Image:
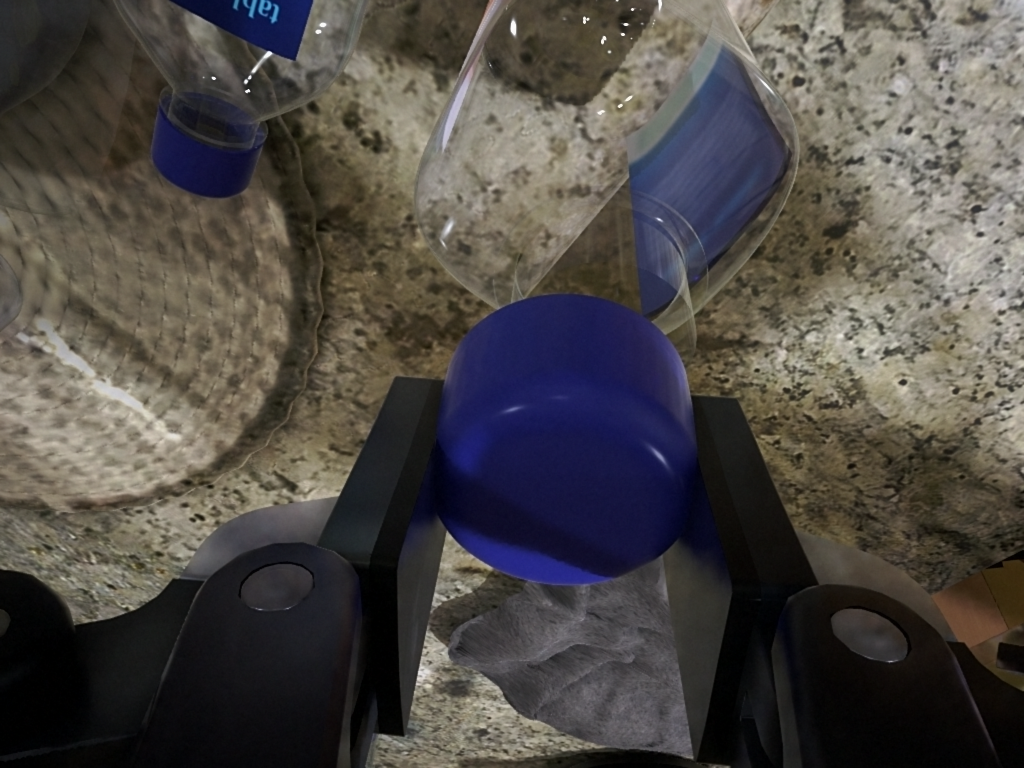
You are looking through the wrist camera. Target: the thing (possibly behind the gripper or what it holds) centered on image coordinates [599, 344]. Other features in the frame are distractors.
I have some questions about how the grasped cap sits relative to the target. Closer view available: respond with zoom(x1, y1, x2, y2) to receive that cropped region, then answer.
zoom(360, 180, 860, 680)
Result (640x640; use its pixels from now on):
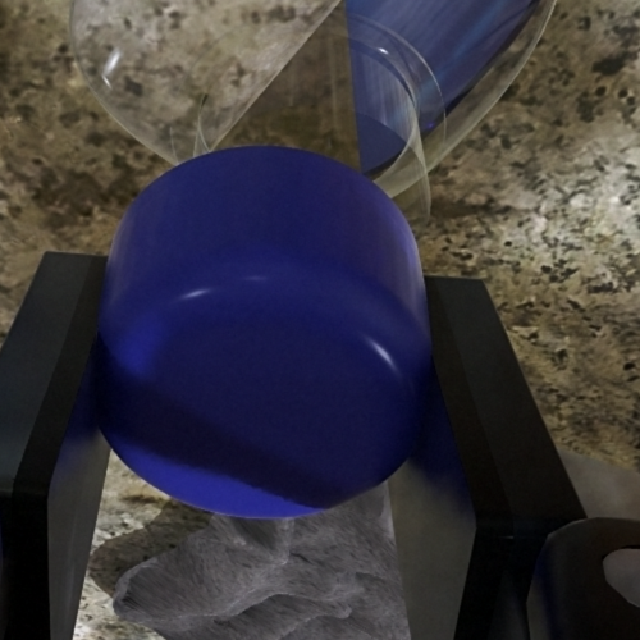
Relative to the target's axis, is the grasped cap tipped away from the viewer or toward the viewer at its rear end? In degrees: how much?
4 degrees toward
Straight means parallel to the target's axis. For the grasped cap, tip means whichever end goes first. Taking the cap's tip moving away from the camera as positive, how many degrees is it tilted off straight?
4°
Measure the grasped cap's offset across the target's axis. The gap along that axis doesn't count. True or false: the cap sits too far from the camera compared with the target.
True
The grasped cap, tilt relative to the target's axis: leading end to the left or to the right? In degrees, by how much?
0 degrees
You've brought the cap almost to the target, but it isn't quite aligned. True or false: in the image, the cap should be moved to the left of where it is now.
False
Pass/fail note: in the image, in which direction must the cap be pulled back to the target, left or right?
Right
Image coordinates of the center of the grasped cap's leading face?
(262, 279)
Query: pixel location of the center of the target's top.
(306, 210)
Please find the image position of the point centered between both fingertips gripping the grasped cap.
(255, 346)
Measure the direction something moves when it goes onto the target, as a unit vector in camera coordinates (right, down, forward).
[0.08, -0.64, 0.76]
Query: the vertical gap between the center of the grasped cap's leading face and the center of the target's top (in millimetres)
7.8
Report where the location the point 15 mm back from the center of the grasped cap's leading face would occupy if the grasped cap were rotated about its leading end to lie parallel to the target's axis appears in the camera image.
(257, 389)
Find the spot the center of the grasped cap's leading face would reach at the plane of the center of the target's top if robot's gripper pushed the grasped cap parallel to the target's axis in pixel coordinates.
(264, 232)
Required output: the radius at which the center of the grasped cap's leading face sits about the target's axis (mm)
5.3
